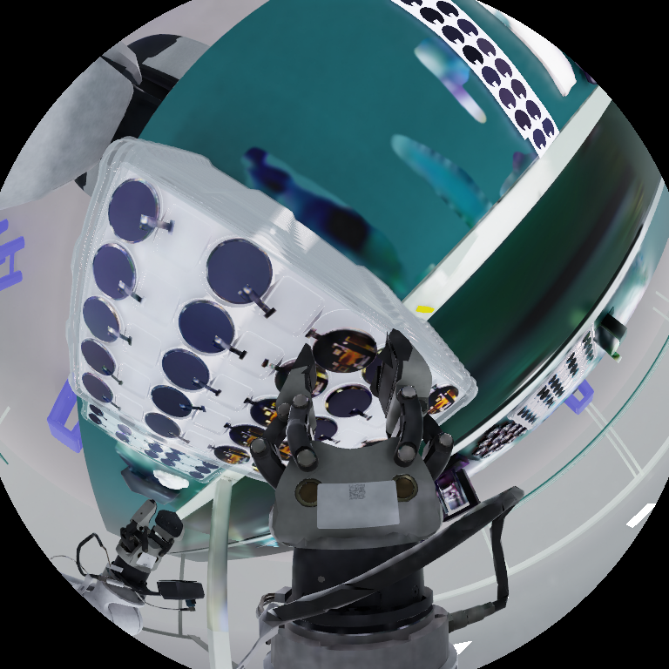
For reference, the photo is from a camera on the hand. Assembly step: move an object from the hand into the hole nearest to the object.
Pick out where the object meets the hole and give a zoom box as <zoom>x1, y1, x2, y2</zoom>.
<zoom>290, 260, 410, 380</zoom>
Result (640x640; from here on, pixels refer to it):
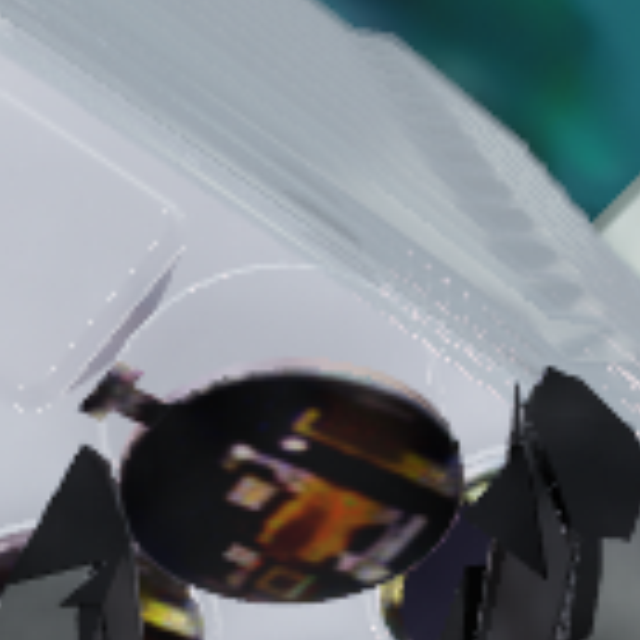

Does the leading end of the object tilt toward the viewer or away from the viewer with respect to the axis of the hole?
toward

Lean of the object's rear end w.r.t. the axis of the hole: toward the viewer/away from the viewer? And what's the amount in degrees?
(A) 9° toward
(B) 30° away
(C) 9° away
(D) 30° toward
C

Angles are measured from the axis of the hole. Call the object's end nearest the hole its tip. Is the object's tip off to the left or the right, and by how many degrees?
The right, 10°

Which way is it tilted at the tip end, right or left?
right

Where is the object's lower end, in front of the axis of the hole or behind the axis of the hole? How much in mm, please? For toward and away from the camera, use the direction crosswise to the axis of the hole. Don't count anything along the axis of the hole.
0 mm

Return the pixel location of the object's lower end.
(290, 482)

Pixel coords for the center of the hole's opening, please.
(273, 423)

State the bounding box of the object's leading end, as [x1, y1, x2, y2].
[116, 354, 462, 589]

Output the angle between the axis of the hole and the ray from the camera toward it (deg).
35°

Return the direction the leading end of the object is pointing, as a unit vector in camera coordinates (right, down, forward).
[-0.01, -0.69, 0.72]

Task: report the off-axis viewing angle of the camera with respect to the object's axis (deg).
48°

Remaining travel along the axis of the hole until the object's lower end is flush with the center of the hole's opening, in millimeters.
15 mm

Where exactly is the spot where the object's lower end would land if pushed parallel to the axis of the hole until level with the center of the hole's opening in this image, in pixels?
(272, 421)
